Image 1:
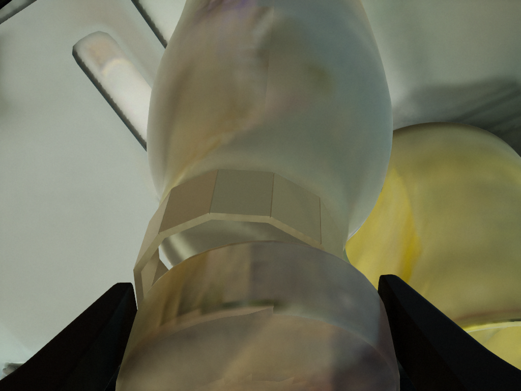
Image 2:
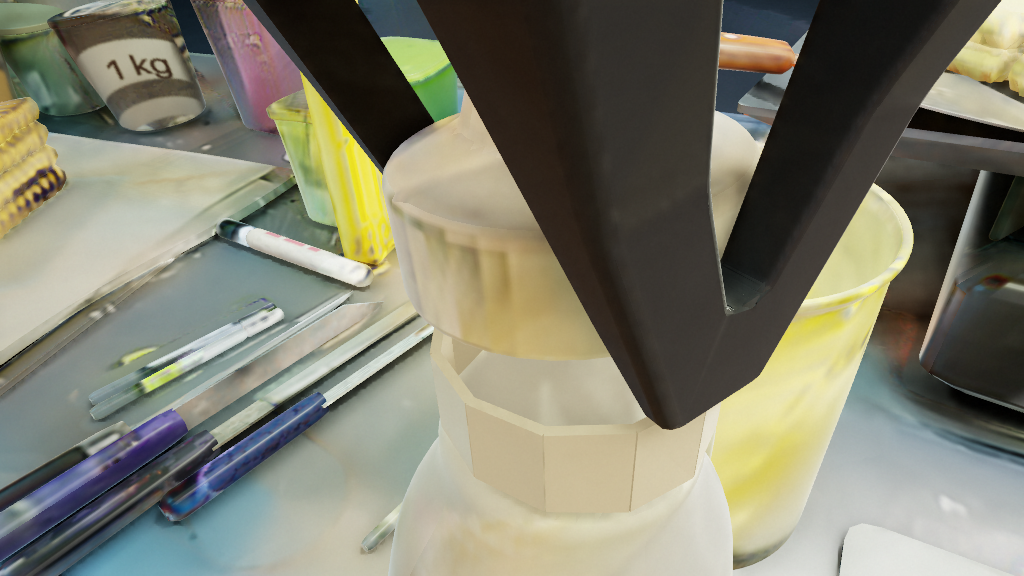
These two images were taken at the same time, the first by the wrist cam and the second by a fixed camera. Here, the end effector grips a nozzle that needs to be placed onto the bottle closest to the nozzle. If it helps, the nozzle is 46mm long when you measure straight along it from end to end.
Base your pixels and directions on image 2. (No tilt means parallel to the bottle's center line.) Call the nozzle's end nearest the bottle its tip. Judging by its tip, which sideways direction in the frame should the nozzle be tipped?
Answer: Left
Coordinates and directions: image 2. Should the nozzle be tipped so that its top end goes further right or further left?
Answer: right
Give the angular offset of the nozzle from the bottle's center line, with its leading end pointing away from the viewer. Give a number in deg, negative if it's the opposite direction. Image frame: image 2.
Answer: -1.8
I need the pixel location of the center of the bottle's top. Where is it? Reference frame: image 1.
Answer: (238, 296)
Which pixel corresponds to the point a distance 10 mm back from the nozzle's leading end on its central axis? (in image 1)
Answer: (261, 376)
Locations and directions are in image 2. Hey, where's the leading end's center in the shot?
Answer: (570, 262)
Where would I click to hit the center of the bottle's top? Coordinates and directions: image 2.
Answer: (576, 324)
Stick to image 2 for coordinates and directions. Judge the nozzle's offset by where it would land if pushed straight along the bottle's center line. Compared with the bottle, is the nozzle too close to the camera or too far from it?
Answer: Too far
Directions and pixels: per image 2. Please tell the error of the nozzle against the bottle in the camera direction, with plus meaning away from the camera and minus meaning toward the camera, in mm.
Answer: +4.7 mm
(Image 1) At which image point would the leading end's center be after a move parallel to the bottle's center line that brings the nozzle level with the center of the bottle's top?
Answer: (262, 305)
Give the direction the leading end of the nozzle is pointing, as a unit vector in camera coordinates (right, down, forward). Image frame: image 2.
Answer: [0.15, 0.82, 0.55]
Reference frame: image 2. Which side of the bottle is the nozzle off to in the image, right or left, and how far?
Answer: Left, 0.9 mm
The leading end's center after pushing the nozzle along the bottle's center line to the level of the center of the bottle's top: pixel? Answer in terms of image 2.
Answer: (570, 302)
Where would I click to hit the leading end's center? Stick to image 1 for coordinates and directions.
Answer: (260, 333)
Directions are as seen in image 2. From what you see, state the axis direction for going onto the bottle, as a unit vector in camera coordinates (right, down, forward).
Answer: [0.05, 0.81, 0.59]
